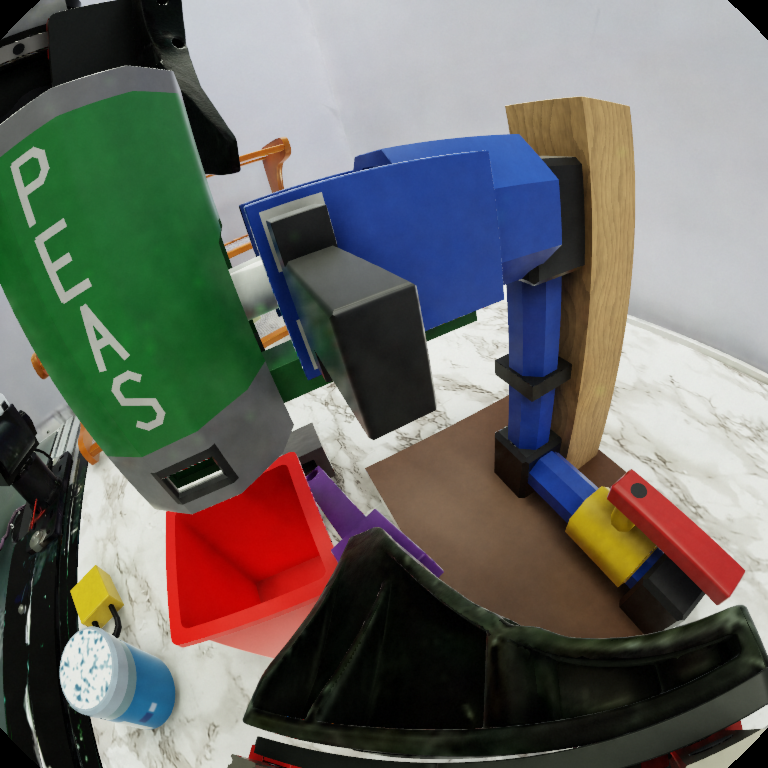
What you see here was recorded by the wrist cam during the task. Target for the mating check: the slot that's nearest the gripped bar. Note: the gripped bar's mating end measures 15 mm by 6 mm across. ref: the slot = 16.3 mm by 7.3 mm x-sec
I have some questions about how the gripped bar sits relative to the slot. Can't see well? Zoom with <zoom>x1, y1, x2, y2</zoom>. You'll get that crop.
<zoom>250, 430, 350, 530</zoom>
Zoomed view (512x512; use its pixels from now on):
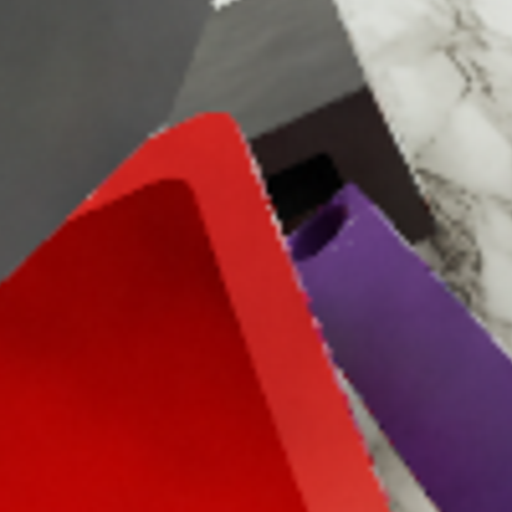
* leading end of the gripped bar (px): (317, 228)
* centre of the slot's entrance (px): (285, 195)
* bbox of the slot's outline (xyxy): [221, 150, 348, 240]
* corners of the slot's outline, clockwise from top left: (221, 198), (326, 150), (348, 192), (244, 240)
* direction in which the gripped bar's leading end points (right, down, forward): [-0.42, -0.07, 0.90]
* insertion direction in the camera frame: [-0.31, -0.19, 0.93]
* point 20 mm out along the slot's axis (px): (301, 258)
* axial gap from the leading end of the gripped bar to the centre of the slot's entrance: 19.2 mm
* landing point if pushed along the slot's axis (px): (300, 169)
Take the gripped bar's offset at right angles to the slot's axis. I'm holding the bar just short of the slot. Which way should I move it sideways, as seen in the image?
Left.
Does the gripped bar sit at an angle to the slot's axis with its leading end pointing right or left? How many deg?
left, 8 degrees
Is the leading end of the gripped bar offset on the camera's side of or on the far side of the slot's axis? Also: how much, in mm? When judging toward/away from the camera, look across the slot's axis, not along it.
camera's side, 3.3 mm
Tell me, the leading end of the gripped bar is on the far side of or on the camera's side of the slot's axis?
camera's side
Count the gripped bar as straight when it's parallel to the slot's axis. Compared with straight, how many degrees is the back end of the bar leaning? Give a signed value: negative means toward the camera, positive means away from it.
-5°
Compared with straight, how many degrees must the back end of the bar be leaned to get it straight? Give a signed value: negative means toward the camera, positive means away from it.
+5°
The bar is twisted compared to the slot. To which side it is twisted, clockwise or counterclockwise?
Counterclockwise
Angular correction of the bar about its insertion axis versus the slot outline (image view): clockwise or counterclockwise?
clockwise
